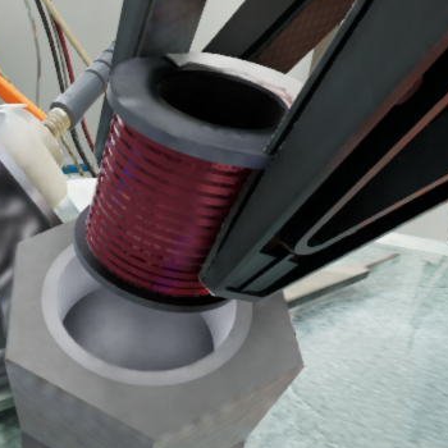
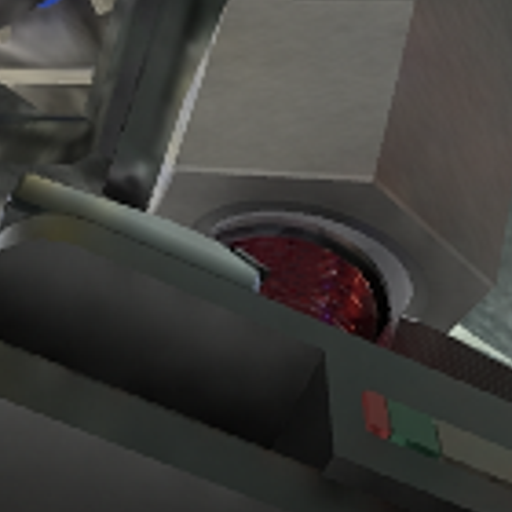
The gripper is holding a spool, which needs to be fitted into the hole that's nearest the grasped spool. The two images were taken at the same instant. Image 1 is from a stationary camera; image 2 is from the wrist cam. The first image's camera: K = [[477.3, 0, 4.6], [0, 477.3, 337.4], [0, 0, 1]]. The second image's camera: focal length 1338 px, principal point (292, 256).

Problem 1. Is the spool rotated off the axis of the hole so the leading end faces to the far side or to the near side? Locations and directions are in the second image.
far side
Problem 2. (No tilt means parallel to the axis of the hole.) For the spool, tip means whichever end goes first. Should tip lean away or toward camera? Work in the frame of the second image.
toward
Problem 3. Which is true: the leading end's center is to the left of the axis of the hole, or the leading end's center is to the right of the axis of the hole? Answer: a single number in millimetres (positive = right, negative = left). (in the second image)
-2.1
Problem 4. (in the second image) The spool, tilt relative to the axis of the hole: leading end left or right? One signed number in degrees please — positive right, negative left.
-1.1
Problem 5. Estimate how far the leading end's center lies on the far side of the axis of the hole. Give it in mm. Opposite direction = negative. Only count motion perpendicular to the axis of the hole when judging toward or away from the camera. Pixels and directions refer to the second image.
-4.7
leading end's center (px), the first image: (158, 249)
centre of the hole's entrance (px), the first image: (142, 295)
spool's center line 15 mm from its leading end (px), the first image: (191, 171)
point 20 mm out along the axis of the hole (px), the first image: (158, 212)
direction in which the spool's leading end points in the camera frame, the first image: [-0.08, 0.64, 0.76]
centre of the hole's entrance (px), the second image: (305, 274)
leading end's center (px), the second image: (284, 296)
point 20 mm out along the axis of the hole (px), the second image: (275, 393)
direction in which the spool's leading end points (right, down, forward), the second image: [0.16, -0.69, 0.71]
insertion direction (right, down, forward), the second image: [0.22, -0.82, 0.52]
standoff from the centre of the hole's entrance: 7.1 mm
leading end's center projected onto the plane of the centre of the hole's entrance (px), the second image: (295, 255)
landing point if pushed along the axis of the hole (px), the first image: (153, 275)
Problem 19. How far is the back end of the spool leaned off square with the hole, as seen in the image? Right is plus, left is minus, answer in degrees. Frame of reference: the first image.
8.8°
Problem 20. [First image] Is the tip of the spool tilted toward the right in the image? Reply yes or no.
no
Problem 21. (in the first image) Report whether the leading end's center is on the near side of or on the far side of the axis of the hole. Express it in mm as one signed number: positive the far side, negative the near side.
5.0
